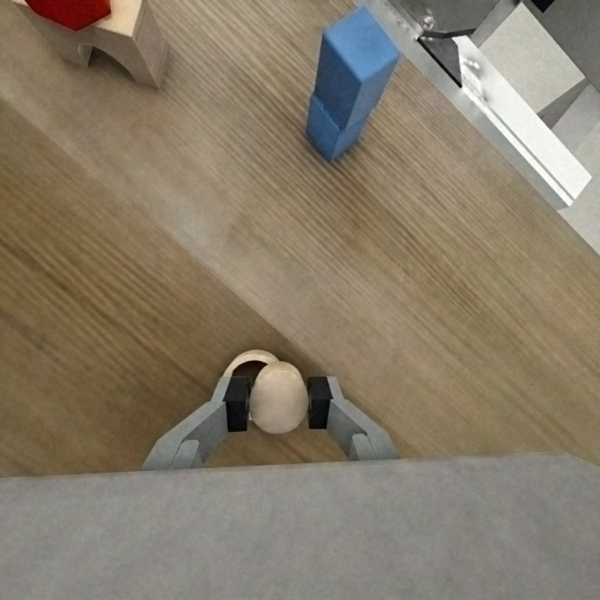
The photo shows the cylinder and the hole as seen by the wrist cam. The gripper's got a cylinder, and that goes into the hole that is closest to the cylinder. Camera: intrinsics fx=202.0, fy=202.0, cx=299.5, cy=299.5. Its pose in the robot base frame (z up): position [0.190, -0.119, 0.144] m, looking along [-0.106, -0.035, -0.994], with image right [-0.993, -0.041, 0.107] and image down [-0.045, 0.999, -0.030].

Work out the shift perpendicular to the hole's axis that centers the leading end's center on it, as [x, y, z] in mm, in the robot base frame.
[15.9, 2.1, 0.0]

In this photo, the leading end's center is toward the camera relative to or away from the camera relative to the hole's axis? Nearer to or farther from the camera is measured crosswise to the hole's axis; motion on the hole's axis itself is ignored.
Toward

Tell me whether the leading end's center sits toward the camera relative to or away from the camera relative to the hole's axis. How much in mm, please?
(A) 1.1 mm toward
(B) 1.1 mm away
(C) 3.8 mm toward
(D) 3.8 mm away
C

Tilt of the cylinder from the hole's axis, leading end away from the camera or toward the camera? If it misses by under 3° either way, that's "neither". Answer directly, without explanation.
Away

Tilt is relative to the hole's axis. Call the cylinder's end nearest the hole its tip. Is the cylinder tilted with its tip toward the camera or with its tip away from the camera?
It's tilted 5.7° with its tip away from the camera.

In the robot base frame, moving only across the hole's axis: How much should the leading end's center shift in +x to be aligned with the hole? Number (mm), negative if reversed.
15.9

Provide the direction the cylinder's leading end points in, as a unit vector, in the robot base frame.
[-0.01, 0.10, -0.99]

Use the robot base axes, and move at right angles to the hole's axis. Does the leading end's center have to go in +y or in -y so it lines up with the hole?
+y

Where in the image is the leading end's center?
(279, 385)

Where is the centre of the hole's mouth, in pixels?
(253, 387)

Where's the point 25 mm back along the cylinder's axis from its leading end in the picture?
(279, 399)

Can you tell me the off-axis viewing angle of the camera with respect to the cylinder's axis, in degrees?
15.2°

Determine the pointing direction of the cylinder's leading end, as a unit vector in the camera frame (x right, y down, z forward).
[-0.10, 0.13, 0.99]

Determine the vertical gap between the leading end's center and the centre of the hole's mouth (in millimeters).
2.3 mm

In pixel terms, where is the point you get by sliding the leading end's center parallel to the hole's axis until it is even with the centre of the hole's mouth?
(279, 383)

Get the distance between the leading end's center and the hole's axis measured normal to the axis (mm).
16.1 mm
